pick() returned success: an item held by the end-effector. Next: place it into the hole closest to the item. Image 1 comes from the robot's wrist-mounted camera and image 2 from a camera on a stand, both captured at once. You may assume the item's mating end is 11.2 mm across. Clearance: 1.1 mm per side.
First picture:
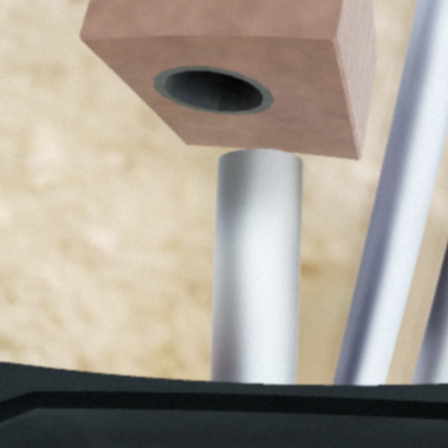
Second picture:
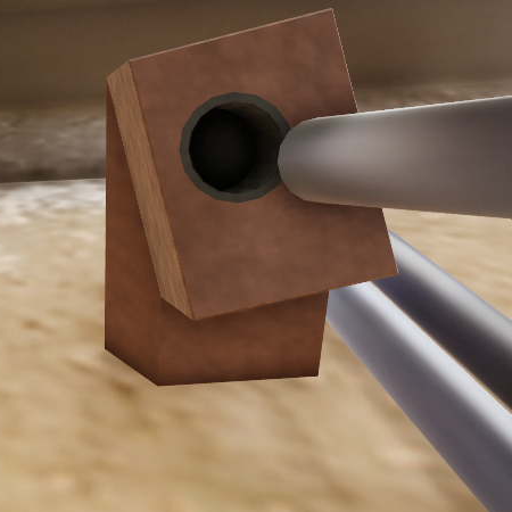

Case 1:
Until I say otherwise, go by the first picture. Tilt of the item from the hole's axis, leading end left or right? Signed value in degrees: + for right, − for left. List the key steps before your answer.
Leading end at x=260, y=161
20 mm back along its center line: x=255, y=306
If it were straight, that would be at x=234, y=304
The difference has a component of 20.5 px right
At about 7.61 px/mm, that's 20.5 / 7.61 = 2.7 mm
Its tail end leans asin(2.7 / 20) = 8° that way, so its leading end points left
Answer: -8

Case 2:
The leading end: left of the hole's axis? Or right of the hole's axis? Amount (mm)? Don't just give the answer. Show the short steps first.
Leading end at x=260, y=161, hole at x=213, y=92
Gap along the axis ≈ 8.4 mm
Pushed straight in, it lands at x=271, y=106
Its miss has a component of 59.7 px right
Scale that way ≈ 7.46 px/mm
Offset = 59.7 / 7.46 = 8.0 mm
Answer: Right, 8.0 mm

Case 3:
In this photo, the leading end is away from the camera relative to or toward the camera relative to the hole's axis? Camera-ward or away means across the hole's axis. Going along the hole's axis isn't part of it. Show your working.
The first picture: leading end at x=260, y=161, hole at x=213, y=92
The second picture: leading end at x=318, y=160, hole at x=236, y=147
Let g be the gap along the axis, d the offset away from the first picture's camera, and s the offset to the right in the first picture
s ≈ 8.0 mm
In the first picture it looks 8.1 mm out along the axis: 0.92 g + 0.39 d - 0.02 s = 8.1
In the second picture it looks 2.7 mm across the axis (down is positive): 0.99 d + 0.17 s = 2.7
Solving: g = 8.4 mm, d = 1.4 mm
Answer: Away
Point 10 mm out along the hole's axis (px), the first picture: x=199, y=159
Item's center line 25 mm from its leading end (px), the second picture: x=471, y=158
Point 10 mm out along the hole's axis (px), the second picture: x=262, y=145
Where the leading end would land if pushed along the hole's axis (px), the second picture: x=291, y=161
